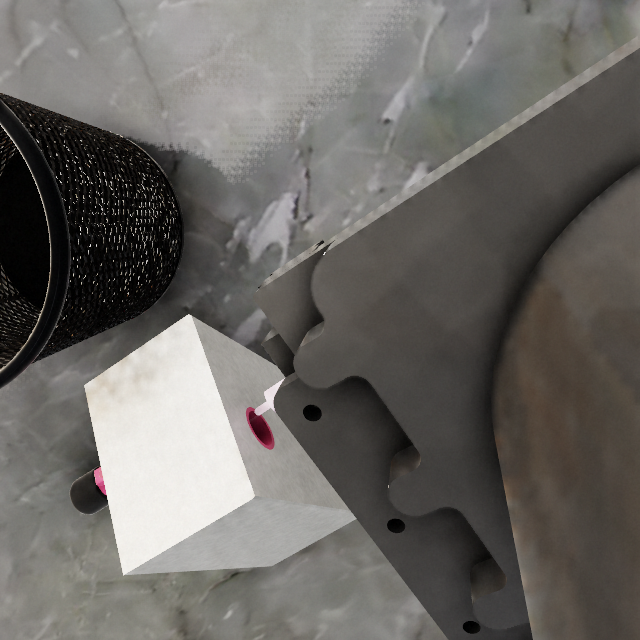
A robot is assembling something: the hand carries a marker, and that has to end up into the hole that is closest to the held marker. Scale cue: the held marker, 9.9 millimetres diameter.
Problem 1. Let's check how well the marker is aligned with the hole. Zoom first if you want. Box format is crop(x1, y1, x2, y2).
crop(170, 380, 280, 490)
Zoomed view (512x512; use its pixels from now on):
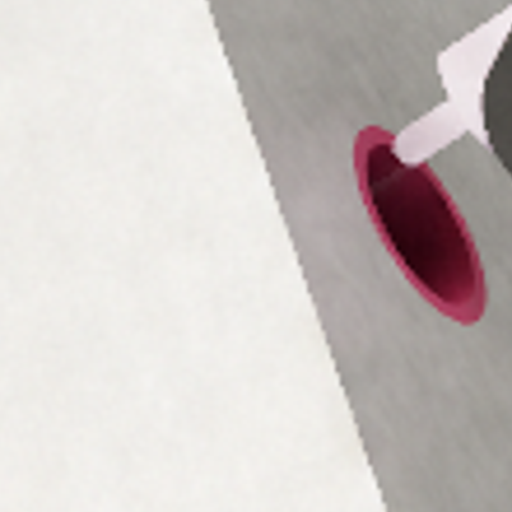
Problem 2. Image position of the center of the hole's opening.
(421, 223)
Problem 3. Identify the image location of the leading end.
(397, 155)
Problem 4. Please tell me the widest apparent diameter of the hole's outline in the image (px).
183
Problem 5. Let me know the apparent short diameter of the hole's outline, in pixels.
67
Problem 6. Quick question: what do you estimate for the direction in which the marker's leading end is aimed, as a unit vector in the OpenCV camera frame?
[-0.82, 0.55, 0.13]
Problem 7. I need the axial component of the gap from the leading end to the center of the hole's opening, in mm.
1
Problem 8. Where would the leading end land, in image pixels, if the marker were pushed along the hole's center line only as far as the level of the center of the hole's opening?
(382, 165)
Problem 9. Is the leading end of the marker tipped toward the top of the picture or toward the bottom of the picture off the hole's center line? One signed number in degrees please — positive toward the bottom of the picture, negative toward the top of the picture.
1
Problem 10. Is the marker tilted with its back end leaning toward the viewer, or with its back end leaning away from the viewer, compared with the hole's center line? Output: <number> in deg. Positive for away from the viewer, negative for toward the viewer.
3
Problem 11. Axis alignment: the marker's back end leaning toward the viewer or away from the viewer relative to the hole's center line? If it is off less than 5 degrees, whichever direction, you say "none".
none
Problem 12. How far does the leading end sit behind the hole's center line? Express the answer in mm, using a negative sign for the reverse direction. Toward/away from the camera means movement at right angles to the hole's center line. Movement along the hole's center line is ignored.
-1
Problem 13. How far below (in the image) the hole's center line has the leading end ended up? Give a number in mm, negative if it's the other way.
-4
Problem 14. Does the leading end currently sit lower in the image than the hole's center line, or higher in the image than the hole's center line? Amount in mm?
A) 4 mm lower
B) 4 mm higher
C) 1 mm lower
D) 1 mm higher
B
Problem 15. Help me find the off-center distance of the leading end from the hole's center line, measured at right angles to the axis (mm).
5
